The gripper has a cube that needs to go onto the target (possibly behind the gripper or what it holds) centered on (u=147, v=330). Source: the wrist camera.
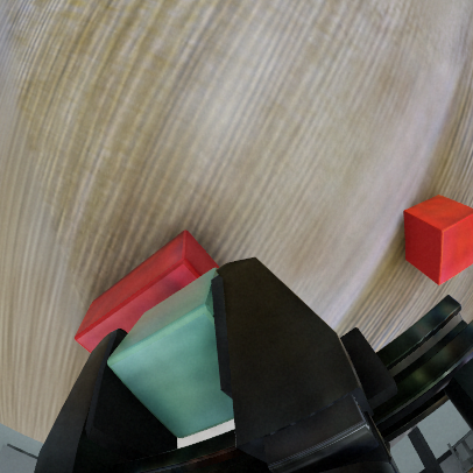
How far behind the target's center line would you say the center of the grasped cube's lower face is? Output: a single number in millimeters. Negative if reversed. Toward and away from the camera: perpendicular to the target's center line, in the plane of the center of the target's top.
-14.7
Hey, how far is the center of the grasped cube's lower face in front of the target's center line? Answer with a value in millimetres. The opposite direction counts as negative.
+14.7
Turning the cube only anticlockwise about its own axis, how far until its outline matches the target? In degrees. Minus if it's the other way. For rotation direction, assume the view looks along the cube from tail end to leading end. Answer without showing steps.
+2
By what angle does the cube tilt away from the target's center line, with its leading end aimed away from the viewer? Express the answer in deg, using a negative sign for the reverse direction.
+11
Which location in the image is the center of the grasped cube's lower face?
(205,326)
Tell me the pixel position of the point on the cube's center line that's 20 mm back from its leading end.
(196,361)
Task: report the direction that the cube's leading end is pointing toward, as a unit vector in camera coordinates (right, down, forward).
[0.14, -0.13, 0.98]
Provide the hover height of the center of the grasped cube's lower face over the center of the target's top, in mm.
13.0
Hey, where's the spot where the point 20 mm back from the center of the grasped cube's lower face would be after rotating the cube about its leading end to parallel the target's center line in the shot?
(208,373)
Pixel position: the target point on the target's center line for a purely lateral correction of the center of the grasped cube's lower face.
(143,354)
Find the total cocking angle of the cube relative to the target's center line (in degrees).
15
